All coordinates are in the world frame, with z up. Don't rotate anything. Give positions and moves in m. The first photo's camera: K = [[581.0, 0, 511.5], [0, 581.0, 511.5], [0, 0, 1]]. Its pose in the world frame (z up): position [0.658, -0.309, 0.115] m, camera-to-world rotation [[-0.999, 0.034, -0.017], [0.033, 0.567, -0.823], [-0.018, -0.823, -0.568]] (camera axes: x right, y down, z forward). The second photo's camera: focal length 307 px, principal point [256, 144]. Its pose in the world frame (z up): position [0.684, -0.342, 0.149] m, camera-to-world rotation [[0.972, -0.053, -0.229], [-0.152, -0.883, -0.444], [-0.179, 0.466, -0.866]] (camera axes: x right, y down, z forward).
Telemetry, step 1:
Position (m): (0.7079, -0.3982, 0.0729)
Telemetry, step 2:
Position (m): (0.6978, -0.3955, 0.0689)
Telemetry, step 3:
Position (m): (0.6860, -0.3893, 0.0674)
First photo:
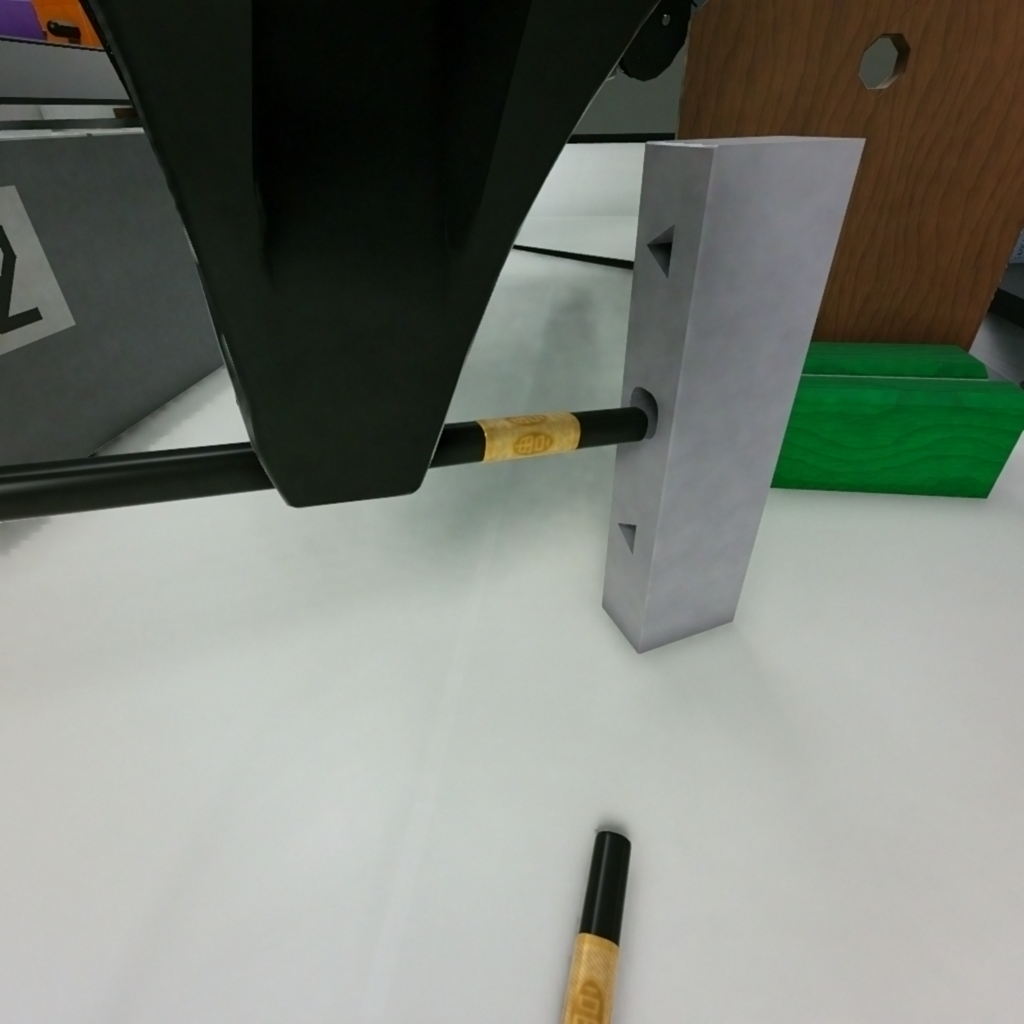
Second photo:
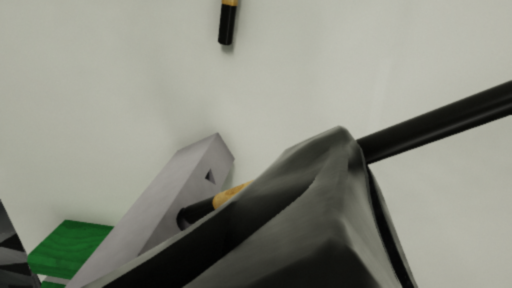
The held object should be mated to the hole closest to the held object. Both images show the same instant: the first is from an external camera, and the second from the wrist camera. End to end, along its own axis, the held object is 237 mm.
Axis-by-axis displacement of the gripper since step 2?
(-0.0118, 0.0062, -0.0015)
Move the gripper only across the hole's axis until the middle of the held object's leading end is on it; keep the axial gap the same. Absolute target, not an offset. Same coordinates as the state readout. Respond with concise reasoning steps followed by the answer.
Now at (0.6860, -0.3893, 0.0674)
Move by (0.0005, -0.0013, 0.0015)
x: 0.6860 + 0.0005 = 0.6865
y: -0.3893 - 0.0013 = -0.3906
z: 0.0674 + 0.0015 = 0.0689
Answer: (0.6865, -0.3906, 0.0689)
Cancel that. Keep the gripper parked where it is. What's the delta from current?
(0.0000, 0.0000, 0.0000)
